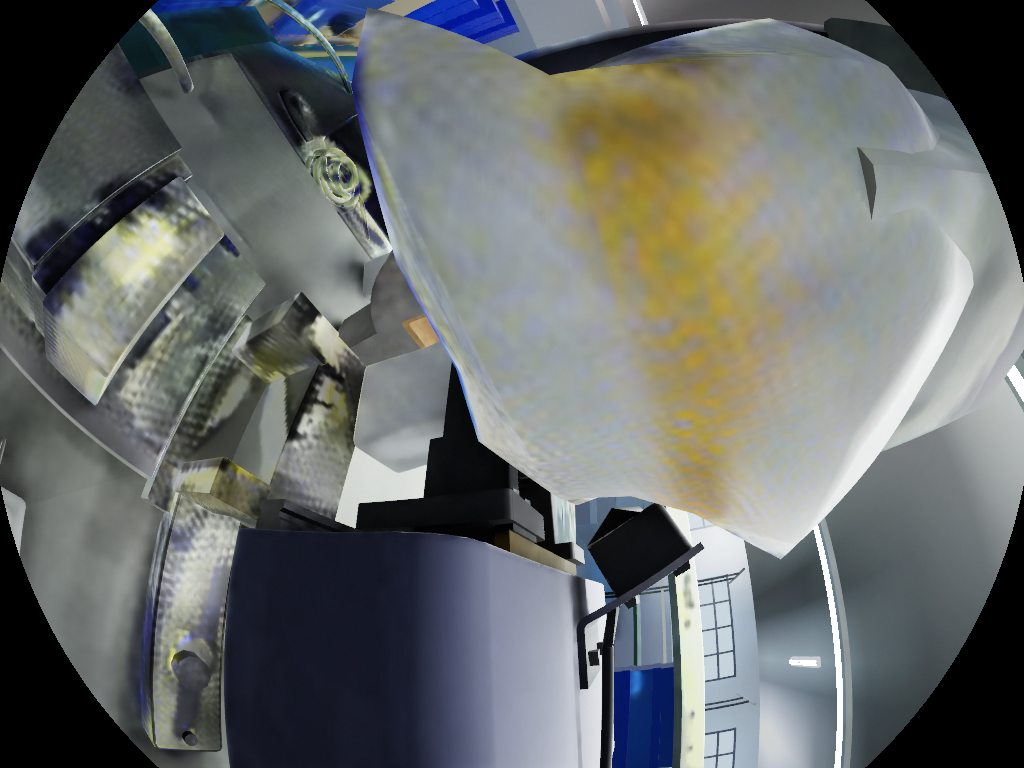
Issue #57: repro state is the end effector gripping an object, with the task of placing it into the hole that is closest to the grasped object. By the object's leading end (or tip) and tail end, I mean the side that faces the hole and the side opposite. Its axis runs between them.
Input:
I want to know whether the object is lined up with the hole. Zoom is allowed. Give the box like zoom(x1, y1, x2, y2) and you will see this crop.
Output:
zoom(250, 170, 620, 540)
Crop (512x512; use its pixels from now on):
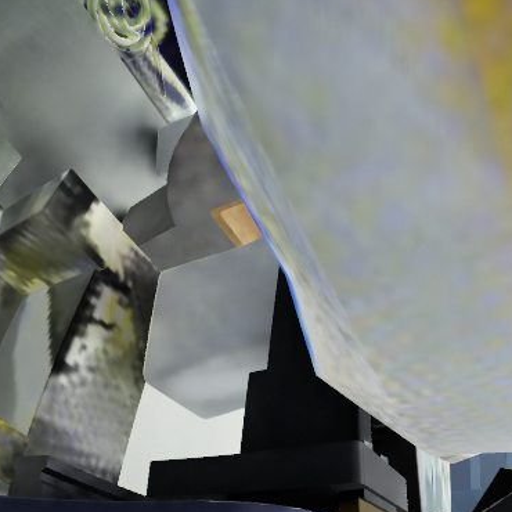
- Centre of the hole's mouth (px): [318, 220]
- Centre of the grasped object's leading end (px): [266, 267]
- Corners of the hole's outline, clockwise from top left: [217, 211], [388, 156], [421, 231], [265, 271]
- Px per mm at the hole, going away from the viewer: 2.1
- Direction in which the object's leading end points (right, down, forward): [-0.10, -0.79, 0.60]
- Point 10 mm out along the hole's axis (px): [315, 240]
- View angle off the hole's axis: 43°
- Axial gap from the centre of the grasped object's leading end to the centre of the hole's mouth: 22.6 mm
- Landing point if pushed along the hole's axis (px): [278, 219]
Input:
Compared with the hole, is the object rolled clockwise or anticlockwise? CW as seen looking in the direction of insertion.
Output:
Clockwise
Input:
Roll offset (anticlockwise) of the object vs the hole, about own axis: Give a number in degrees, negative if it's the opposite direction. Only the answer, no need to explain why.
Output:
-3
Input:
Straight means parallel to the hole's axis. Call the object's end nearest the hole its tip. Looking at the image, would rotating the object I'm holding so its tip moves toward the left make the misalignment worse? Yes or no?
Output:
Yes
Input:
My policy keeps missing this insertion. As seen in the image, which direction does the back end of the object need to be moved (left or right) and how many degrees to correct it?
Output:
Left, 9 degrees
